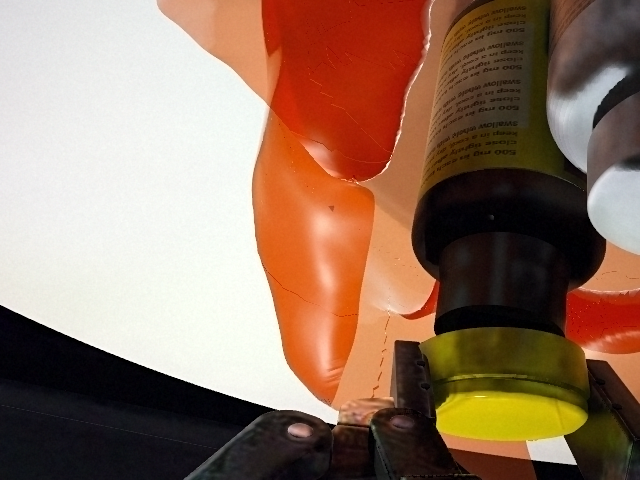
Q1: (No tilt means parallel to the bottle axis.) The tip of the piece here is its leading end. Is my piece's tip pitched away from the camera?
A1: No.
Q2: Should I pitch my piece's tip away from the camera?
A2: Yes.
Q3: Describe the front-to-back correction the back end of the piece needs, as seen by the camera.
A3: Leaning toward the camera
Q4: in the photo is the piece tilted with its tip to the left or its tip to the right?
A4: left
